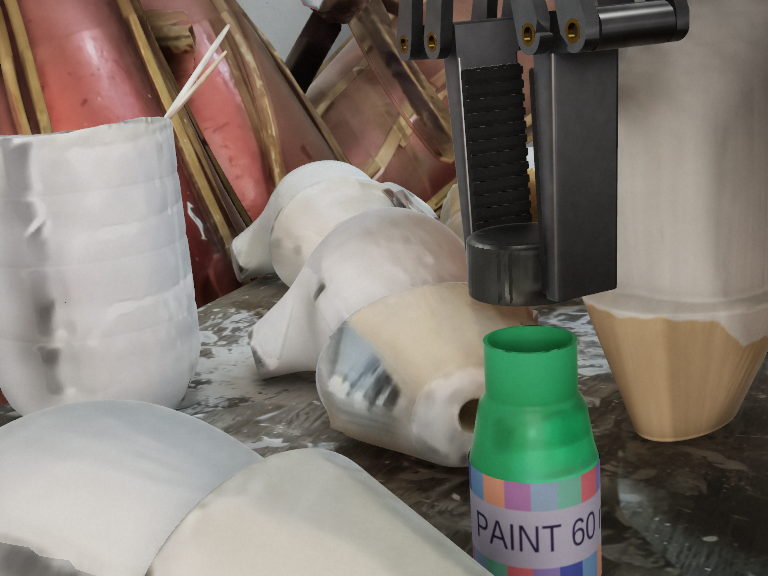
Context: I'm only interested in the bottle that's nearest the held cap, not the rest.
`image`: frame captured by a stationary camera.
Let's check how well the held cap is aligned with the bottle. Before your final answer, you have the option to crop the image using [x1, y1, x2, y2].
[410, 180, 610, 380]
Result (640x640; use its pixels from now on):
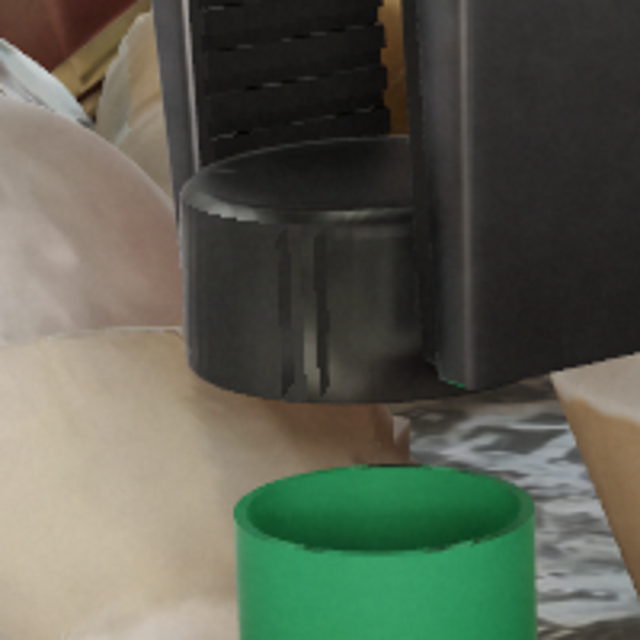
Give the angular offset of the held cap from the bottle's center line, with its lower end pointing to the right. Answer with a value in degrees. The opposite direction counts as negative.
0
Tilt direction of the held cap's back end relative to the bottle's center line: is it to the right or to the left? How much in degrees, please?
0°
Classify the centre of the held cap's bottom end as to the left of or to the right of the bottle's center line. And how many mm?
left, 0.3 mm
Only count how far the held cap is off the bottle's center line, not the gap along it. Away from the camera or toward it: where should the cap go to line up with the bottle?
Toward it
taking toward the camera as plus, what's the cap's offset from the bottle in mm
-5.4 mm
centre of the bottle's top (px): (382, 508)
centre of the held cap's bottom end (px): (374, 352)
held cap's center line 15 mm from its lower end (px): (368, 197)
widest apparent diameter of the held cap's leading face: 381 px
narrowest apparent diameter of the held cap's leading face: 100 px
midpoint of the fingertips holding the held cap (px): (408, 305)
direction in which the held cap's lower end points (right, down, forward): [0.08, 0.96, 0.25]
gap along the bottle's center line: 13.7 mm
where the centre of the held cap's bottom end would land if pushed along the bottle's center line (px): (379, 490)
